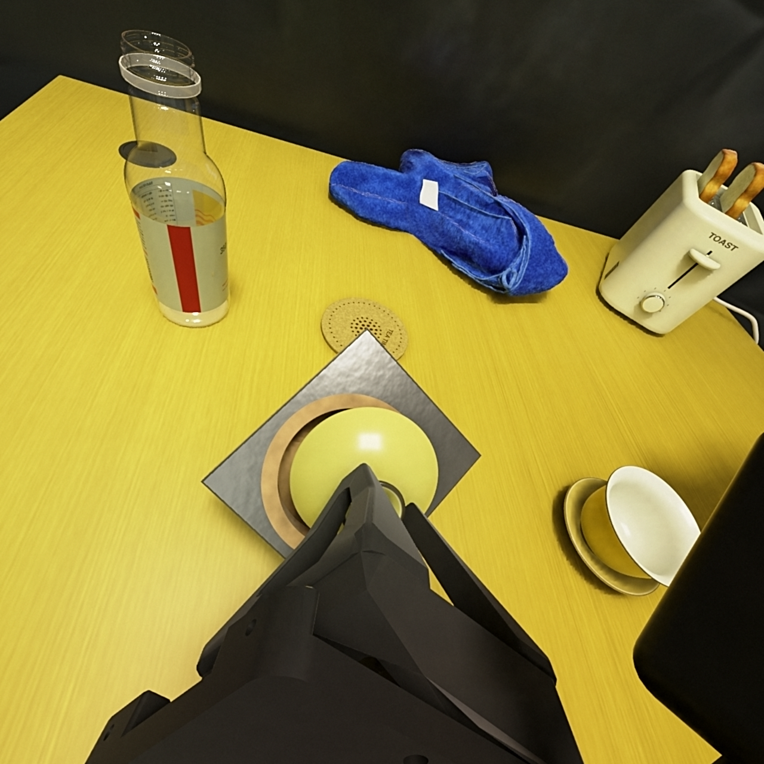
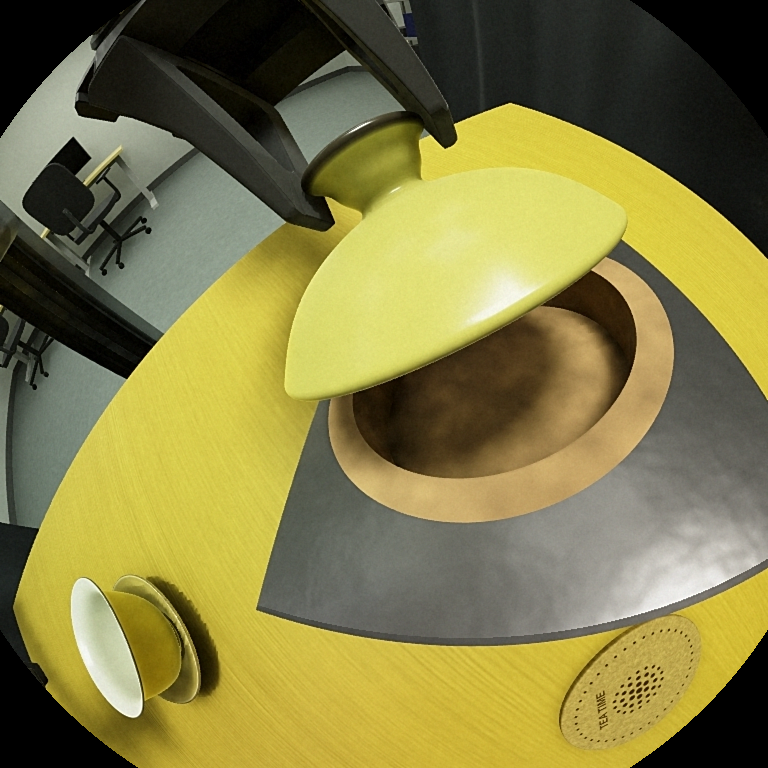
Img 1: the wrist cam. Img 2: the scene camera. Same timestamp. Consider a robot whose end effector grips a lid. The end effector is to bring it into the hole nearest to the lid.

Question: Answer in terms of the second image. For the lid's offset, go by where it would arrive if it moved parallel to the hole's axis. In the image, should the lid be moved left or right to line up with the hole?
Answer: Right

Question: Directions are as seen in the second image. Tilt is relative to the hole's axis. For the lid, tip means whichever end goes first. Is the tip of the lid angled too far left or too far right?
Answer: Too far right

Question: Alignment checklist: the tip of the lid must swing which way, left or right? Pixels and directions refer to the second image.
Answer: left

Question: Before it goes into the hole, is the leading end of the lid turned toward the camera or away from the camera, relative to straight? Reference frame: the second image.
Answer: toward

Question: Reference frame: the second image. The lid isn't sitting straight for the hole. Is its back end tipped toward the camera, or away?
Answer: Away

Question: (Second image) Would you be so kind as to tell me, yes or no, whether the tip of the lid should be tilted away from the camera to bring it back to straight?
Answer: Yes

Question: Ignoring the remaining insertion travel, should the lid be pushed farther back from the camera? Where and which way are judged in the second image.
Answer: Yes.
